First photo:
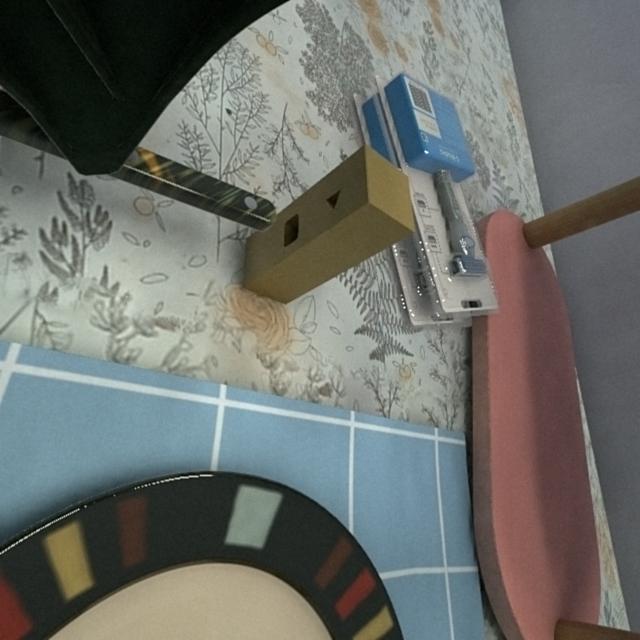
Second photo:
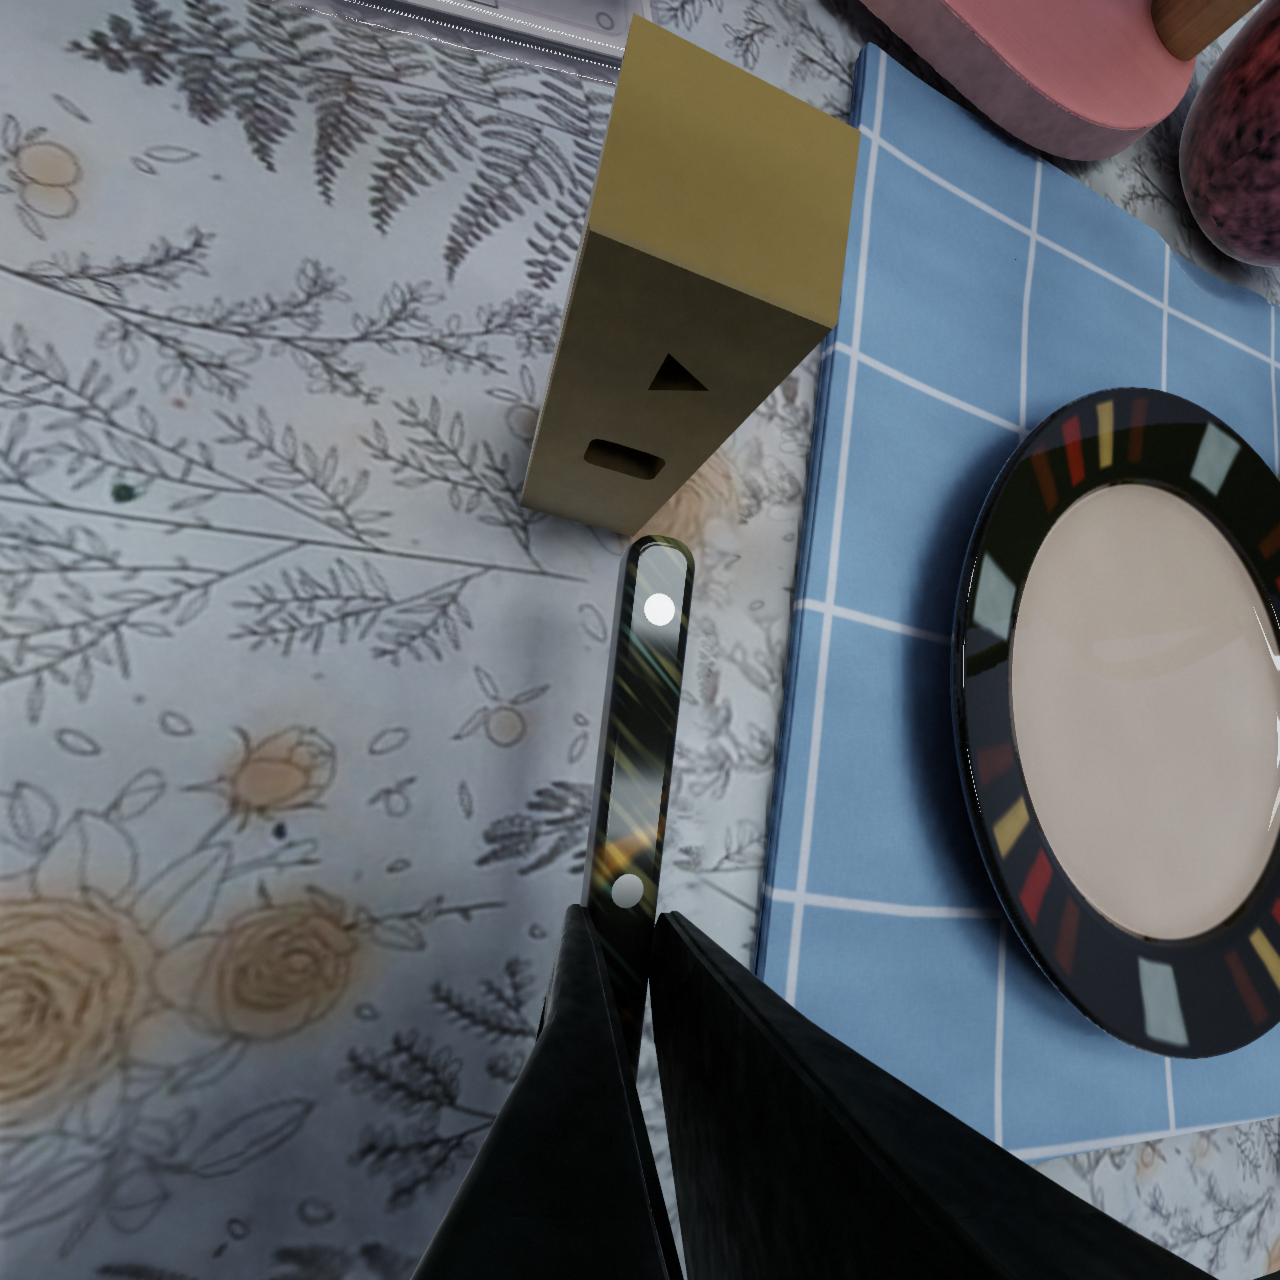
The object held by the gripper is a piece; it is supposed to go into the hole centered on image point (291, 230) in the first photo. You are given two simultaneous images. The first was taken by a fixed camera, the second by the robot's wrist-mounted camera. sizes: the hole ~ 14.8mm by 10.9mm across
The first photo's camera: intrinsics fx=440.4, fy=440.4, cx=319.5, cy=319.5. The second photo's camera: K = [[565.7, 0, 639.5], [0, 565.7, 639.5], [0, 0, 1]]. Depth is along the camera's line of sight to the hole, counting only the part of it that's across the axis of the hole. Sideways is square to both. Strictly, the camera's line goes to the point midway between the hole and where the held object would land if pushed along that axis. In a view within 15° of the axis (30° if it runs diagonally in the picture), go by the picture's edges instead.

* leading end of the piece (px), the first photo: (272, 218)
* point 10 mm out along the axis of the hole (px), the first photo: (274, 221)
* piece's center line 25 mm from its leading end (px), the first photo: (218, 197)
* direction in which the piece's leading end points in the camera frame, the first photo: [0.78, 0.19, 0.60]
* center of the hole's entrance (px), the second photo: (623, 460)
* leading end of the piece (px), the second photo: (659, 539)
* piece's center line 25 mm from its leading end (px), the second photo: (643, 680)
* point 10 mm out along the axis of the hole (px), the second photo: (614, 508)
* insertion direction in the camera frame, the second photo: [0.17, -0.97, 0.17]
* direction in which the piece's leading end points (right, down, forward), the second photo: [0.11, -0.99, 0.09]
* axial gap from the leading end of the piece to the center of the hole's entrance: 16.8 mm
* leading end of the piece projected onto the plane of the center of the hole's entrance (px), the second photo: (674, 452)
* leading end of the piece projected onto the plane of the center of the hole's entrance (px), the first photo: (303, 234)

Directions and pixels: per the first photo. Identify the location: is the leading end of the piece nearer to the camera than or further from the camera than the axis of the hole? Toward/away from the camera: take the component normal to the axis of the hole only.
nearer

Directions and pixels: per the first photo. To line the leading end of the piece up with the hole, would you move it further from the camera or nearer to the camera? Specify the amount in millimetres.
11.4 mm further

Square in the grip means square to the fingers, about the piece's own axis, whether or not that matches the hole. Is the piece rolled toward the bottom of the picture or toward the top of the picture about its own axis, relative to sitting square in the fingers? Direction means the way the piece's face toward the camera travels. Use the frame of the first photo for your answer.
down

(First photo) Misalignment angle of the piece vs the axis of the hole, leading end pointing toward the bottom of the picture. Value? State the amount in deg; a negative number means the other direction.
-6

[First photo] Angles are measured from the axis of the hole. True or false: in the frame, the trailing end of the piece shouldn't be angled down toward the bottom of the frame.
True

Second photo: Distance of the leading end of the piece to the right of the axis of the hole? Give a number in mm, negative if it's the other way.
9.1

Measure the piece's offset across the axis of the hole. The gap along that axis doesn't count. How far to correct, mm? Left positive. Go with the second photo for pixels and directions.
9.1 mm

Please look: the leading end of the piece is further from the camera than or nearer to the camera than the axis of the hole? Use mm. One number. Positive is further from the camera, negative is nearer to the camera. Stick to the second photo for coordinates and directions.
-6.9

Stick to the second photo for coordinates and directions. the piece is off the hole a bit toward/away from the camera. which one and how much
toward, 6.9 mm
